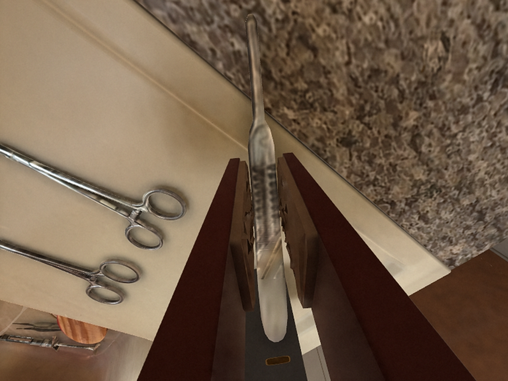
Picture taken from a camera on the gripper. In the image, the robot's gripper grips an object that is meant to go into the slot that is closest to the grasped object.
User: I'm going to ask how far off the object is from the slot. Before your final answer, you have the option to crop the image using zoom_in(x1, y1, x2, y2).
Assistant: zoom_in(210, 241, 350, 381)
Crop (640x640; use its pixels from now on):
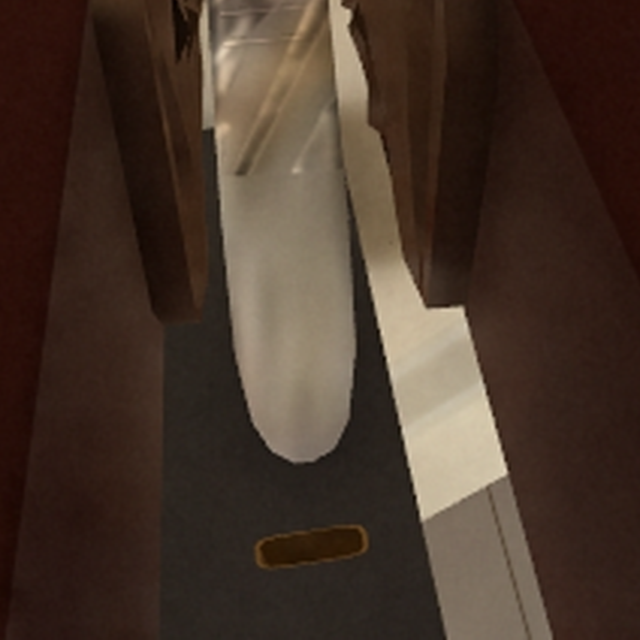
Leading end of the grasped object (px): (303, 456)
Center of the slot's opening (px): (311, 546)
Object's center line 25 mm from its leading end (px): (290, 284)
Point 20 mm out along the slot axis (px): (286, 476)
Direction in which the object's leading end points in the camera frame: [0.09, 0.95, 0.31]
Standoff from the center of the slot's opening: 29.5 mm
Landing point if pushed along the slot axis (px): (337, 564)
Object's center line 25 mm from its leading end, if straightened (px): (264, 336)
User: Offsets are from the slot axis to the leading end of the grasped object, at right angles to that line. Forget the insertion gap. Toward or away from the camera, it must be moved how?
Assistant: Away from the camera
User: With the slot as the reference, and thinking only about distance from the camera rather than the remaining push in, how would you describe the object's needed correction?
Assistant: Further from the camera
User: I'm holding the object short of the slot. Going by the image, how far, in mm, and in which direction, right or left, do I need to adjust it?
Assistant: 2.4 mm, left
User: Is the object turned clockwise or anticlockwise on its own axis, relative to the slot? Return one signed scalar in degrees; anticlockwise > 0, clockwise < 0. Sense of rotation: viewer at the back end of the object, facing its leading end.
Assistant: -3
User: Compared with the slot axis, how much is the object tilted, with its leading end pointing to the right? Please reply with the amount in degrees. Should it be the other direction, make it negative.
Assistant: -10
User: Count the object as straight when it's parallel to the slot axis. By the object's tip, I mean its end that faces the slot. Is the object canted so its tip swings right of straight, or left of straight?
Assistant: Left
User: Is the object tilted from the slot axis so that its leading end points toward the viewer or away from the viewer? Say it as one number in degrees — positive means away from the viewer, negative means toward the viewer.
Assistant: -9
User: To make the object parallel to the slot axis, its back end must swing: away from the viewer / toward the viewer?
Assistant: Toward
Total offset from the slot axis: 3.8 mm
